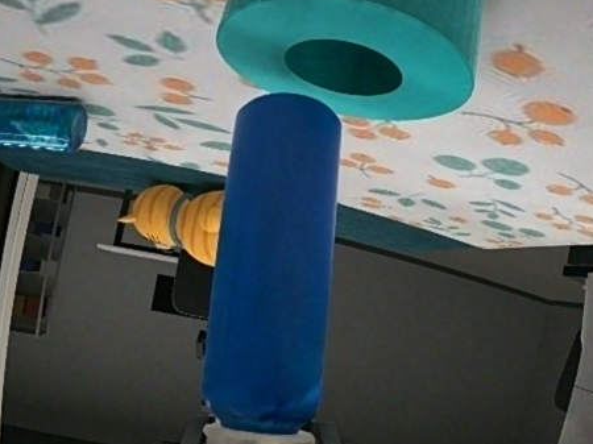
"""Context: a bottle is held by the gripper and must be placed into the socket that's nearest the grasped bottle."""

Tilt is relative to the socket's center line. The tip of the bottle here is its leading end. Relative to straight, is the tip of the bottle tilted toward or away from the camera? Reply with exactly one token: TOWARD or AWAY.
AWAY
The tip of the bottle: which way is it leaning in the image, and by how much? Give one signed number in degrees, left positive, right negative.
6°
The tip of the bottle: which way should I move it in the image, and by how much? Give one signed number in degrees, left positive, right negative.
-6°
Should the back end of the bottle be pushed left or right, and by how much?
Left, 6°
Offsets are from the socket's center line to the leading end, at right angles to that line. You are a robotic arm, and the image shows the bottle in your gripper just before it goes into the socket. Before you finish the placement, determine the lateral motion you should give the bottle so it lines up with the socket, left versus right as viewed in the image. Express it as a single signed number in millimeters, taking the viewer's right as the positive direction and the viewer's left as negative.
+13.9 mm
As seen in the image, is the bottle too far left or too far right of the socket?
Too far left
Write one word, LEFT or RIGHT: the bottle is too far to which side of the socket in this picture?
LEFT
